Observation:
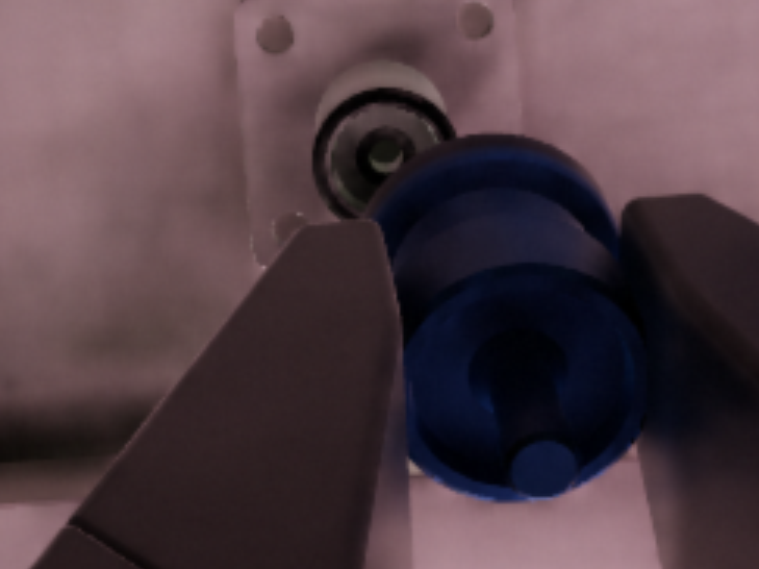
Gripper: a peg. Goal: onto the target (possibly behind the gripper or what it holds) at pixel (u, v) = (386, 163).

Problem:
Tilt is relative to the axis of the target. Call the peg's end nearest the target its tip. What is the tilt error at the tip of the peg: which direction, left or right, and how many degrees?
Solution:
Left, 3°

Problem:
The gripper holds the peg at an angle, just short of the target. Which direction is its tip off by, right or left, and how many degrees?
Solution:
Left, 3 degrees

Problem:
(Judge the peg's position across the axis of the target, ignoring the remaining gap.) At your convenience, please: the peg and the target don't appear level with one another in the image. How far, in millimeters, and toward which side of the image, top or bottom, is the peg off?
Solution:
Toward the bottom, 4 mm

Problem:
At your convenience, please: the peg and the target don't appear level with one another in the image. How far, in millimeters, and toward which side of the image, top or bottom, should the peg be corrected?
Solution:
Toward the top, 4 mm

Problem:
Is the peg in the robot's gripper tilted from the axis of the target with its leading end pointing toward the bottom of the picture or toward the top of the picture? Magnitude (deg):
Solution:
Up, 15°

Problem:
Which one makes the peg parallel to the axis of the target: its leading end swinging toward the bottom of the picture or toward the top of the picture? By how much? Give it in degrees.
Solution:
Down, 15°
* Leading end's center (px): (485, 251)
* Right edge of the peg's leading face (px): (617, 247)
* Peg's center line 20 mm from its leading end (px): (537, 444)
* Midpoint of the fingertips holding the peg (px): (476, 307)
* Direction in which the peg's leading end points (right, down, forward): [-0.07, -0.43, 0.90]

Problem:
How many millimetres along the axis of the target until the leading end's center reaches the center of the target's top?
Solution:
Can't tell exactly when looking along the axis: probably 0 to 8 mm. A look from the side would help.
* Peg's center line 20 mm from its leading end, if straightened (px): (514, 338)
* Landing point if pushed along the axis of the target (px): (479, 233)
